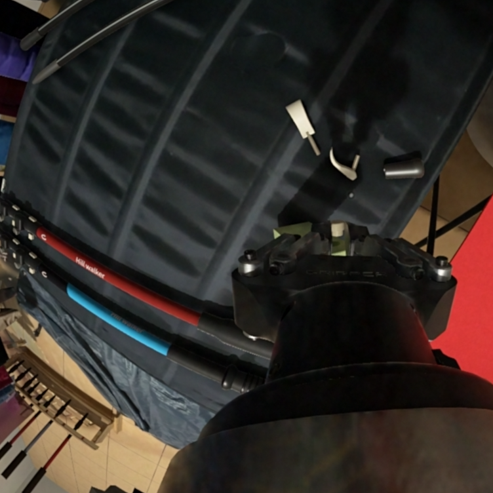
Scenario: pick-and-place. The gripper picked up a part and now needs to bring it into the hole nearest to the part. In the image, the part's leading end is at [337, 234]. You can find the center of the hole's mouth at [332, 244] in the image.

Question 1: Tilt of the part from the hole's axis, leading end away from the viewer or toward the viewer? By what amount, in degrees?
1° away
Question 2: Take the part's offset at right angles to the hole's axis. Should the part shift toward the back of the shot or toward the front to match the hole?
Toward the back
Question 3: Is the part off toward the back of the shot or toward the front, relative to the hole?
Toward the front
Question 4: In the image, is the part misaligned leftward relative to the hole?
No
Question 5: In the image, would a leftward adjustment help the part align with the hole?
Yes
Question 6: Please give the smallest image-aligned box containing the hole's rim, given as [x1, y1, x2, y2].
[323, 241, 340, 246]
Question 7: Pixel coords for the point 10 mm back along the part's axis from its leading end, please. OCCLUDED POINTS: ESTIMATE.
[336, 221]
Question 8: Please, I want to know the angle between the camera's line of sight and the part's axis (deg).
72
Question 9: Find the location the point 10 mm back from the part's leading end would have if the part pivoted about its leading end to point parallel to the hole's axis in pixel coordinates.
[336, 221]
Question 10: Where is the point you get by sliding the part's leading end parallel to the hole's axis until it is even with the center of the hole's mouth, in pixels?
[338, 247]
